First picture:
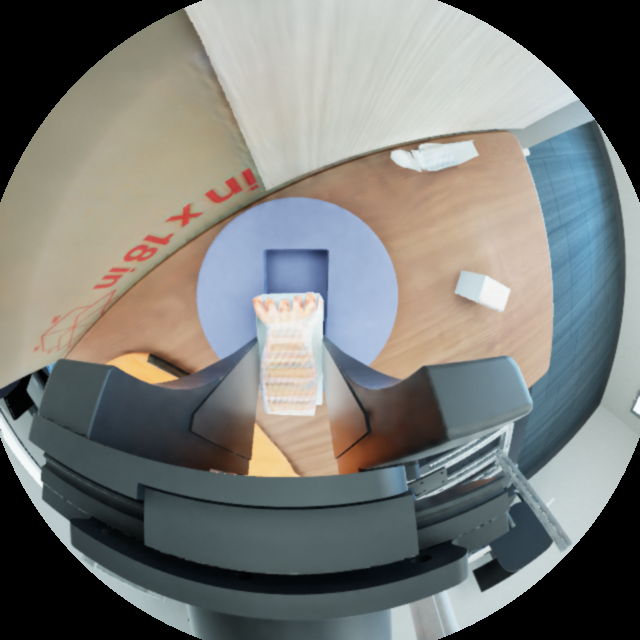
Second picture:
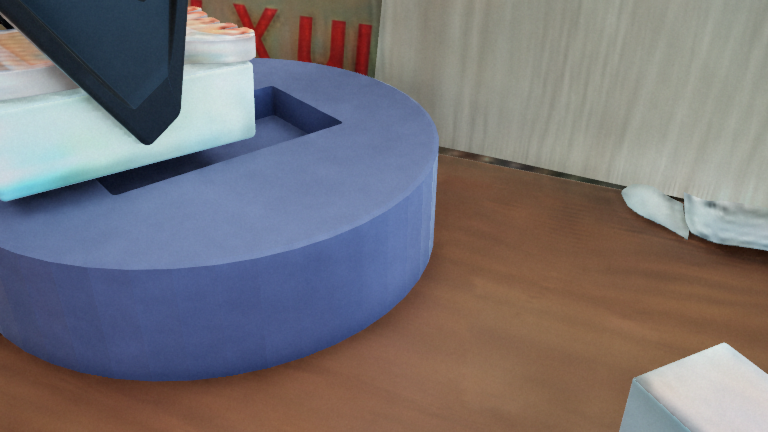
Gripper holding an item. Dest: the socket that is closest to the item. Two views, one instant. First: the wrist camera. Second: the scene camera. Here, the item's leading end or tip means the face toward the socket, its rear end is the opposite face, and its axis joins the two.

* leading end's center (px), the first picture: [291, 344]
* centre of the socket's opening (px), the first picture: [295, 305]
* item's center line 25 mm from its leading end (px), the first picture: [290, 360]
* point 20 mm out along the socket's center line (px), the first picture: [294, 314]
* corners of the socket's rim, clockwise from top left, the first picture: [263, 249], [328, 249], [325, 356], [267, 356]
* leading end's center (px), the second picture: [114, 142]
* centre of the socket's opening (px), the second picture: [205, 131]
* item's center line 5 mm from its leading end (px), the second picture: [111, 125]
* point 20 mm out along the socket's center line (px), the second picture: [196, 65]
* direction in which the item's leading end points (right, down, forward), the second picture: [-0.06, 0.86, 0.50]
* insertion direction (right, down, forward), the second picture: [-0.01, 0.86, 0.52]
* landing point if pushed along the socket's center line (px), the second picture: [116, 152]
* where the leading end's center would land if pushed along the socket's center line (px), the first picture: [292, 342]

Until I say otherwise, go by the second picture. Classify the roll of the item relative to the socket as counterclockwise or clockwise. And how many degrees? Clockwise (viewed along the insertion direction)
counterclockwise, 0.6 degrees

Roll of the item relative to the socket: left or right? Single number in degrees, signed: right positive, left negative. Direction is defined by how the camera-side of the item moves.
+0.6

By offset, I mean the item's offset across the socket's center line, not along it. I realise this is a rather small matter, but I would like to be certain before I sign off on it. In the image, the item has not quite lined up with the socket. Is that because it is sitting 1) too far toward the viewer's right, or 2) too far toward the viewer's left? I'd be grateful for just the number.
2

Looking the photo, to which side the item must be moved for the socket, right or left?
Right

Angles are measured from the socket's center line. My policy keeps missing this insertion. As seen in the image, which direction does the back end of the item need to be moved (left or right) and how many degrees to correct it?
Left, 2.8 degrees

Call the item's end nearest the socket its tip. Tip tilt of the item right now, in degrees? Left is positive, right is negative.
+2.8°

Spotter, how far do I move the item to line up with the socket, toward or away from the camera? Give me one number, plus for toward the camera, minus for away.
-6 mm
